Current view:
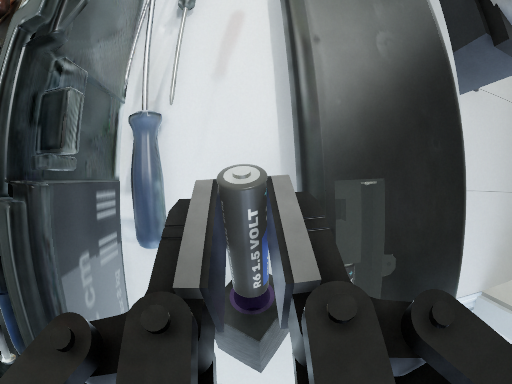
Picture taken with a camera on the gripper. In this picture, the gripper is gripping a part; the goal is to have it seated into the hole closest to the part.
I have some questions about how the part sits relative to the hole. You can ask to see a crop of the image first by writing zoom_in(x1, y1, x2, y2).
zoom_in(140, 150, 340, 350)
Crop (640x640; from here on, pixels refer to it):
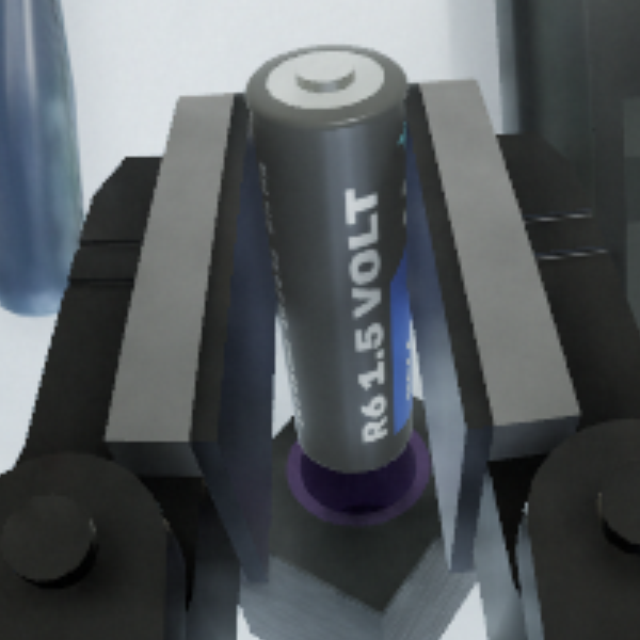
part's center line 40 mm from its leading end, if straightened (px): (334, 159)
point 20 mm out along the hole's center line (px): (350, 364)
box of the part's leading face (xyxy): [297, 386, 411, 475]
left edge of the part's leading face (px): (297, 433)
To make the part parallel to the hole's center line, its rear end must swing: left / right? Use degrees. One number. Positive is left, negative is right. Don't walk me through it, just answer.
0
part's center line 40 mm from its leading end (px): (331, 159)
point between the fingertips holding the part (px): (335, 215)
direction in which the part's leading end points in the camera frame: [0.04, 0.84, 0.54]
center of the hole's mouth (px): (358, 465)
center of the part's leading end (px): (354, 429)
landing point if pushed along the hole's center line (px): (357, 461)
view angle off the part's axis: 37°
